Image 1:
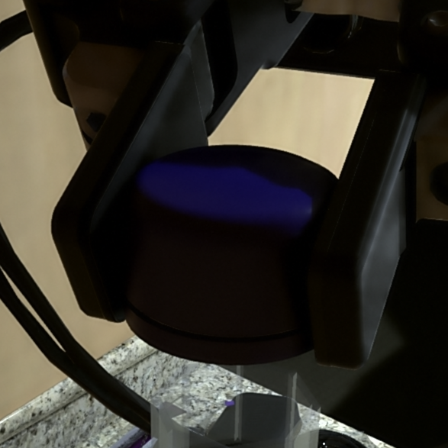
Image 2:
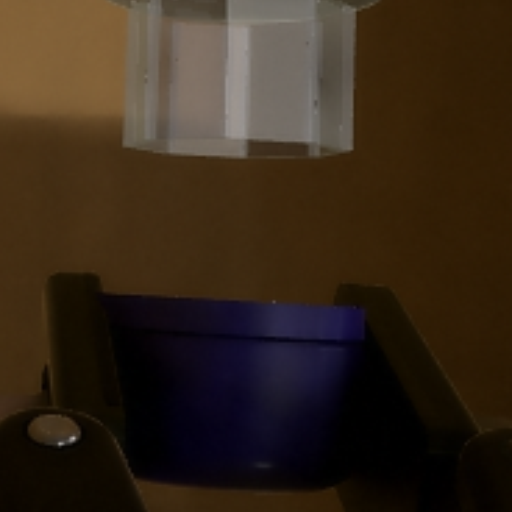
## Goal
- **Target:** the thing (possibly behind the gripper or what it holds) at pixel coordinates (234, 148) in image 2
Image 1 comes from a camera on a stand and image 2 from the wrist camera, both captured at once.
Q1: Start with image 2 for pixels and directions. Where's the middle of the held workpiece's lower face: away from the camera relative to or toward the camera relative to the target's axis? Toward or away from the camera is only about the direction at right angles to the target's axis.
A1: Away
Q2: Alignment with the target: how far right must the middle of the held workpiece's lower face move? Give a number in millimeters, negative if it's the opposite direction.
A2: 0
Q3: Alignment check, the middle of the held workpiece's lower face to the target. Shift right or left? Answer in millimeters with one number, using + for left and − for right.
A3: 0
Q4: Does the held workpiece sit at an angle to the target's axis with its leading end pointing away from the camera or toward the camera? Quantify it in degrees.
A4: Away, 1 degree
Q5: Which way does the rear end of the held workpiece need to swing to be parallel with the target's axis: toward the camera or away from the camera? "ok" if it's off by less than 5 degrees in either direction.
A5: ok
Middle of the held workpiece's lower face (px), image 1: (232, 308)
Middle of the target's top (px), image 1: (235, 401)
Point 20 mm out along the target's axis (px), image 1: (238, 285)
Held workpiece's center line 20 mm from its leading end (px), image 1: (235, 176)
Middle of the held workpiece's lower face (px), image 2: (226, 300)
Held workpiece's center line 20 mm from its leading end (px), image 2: (219, 477)
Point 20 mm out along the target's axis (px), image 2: (229, 324)
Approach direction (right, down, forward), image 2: [0.04, -1.00, 0.08]
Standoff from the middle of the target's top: 17 mm
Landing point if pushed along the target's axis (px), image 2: (230, 150)
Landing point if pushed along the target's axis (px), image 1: (229, 408)
